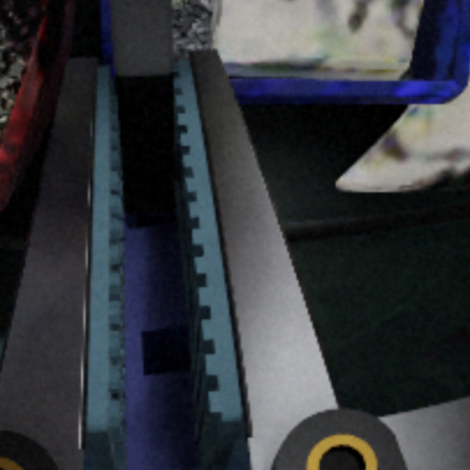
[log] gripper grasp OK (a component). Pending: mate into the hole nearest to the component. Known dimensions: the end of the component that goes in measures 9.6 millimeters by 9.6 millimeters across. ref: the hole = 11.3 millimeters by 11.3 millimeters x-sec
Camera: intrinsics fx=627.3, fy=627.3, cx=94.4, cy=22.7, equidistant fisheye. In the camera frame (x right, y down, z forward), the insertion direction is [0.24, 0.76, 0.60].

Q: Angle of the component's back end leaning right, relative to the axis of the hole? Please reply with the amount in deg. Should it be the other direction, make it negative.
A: +12

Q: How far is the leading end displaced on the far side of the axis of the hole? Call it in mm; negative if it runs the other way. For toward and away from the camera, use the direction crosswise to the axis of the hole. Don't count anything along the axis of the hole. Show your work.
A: Leading end at [149, 200], hole at [153, 200]
Gap along the axis ≈ 3.5 mm
Pushed straight in, it lands at [153, 210]
Its miss has a component of 9.1 px to the near side
Scale that way ≈ 4.28 px/mm
Offset = 9.1 / 4.28 = 2.1 mm
So: -2.1

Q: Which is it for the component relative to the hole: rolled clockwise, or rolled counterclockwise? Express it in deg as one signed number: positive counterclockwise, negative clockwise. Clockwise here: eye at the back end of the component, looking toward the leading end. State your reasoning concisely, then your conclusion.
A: Across its leading end, its midline runs from [123, 200] to [175, 199]
Matched to the hole, that would run from [123, 201] to [175, 198]
So it's rolled about 2° clockwise
So: -2

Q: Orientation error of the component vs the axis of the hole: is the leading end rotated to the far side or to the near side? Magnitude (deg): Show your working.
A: Leading end at [149, 200]
30 mm back along its center line: [143, 54]
If it were straight, that would be at [113, 87]
The difference has a component of 29.1 px to the far side
At about 4.38 px/mm, that's 29.1 / 4.38 = 6.6 mm
Its back end leans asin(6.6 / 30) = 13° that way, so its leading end points to the near side
So: 13° to the near side
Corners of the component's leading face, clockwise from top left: [124, 184], [174, 182], [177, 216], [122, 218]
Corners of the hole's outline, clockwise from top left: [123, 182], [180, 172], [186, 220], [125, 230]
